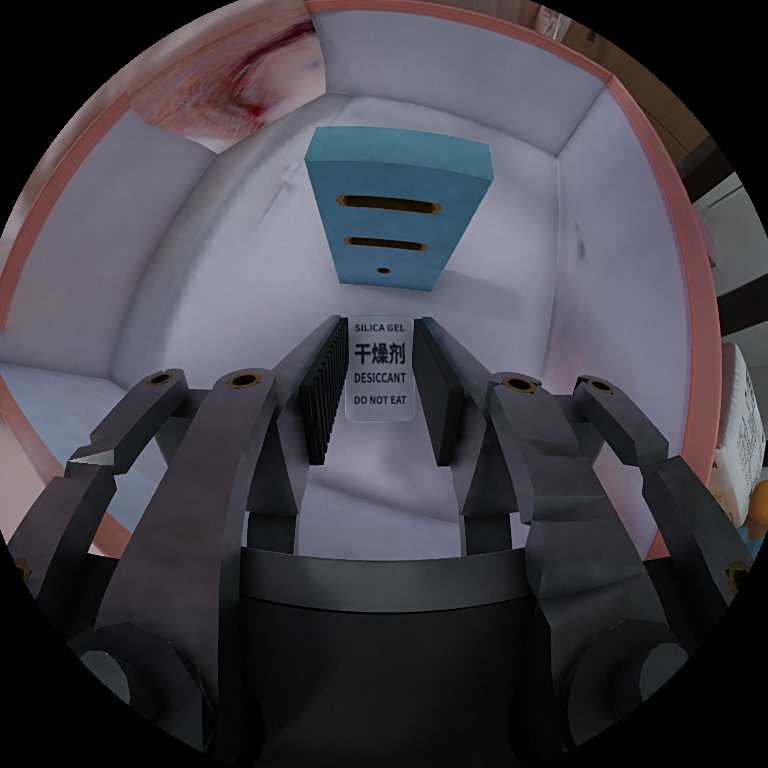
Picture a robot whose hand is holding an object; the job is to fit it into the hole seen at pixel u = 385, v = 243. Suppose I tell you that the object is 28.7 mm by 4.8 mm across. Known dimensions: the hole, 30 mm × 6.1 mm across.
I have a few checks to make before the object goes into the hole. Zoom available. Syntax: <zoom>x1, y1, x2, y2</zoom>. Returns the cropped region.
<zoom>230, 200, 500, 470</zoom>
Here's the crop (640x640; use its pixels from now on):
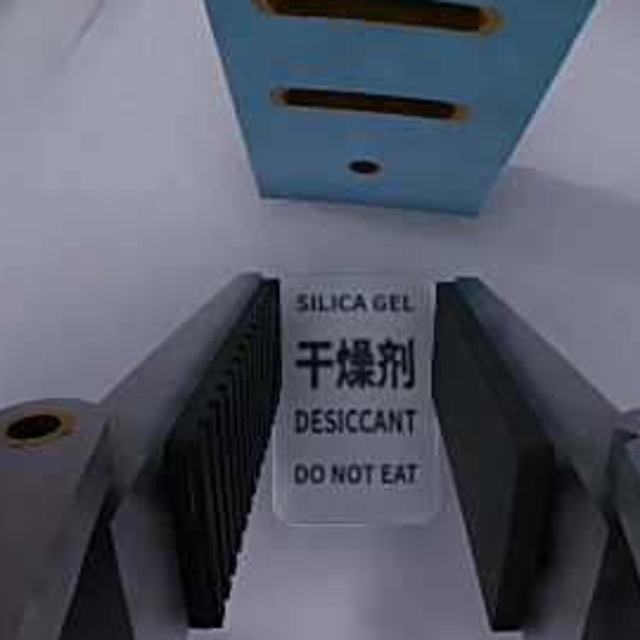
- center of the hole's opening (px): (369, 102)
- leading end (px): (355, 272)
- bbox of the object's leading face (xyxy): [282, 268, 426, 277]
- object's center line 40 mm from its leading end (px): (356, 494)
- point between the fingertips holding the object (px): (357, 338)
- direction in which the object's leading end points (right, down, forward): [-0.01, -0.99, 0.12]
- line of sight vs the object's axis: 69 deg
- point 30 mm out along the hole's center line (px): (352, 266)
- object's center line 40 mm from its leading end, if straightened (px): (335, 493)
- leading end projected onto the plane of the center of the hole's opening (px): (367, 146)

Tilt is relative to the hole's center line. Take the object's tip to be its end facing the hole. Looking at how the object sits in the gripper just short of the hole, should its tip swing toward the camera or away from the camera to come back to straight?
Its tip should swing 4° toward the camera.

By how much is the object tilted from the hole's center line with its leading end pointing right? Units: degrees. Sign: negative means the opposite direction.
-5

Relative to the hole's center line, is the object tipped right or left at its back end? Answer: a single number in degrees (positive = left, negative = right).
-5

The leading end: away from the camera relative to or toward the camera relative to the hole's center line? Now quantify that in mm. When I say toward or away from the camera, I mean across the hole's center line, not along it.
away, 16.8 mm
